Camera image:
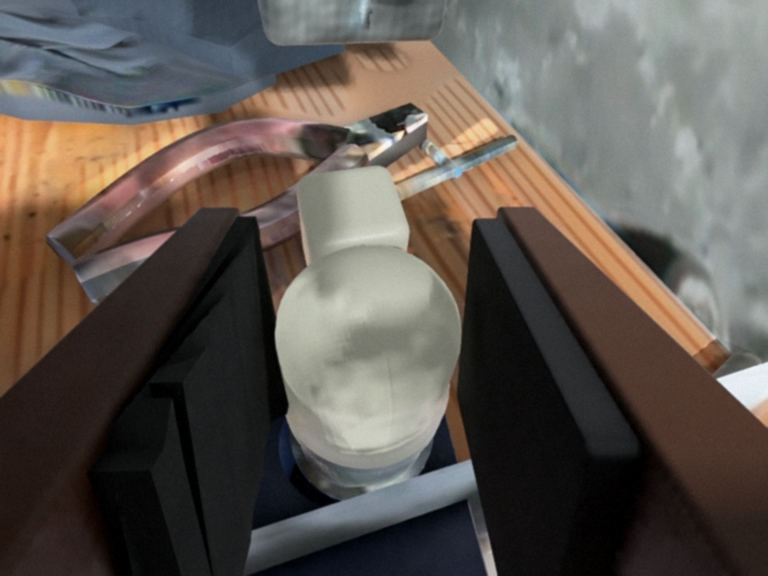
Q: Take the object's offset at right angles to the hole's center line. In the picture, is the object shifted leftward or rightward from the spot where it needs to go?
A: It's shifted rightward.
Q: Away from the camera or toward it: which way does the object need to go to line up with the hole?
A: away
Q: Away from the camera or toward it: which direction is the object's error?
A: Toward the camera.
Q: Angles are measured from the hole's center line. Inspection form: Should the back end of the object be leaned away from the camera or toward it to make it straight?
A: The back end should be leaned 9° away from the camera.
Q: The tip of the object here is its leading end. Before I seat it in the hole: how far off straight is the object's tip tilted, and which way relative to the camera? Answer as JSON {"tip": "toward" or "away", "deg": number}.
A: {"tip": "away", "deg": 9}
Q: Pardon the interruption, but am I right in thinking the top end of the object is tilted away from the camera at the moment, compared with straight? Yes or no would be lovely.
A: No
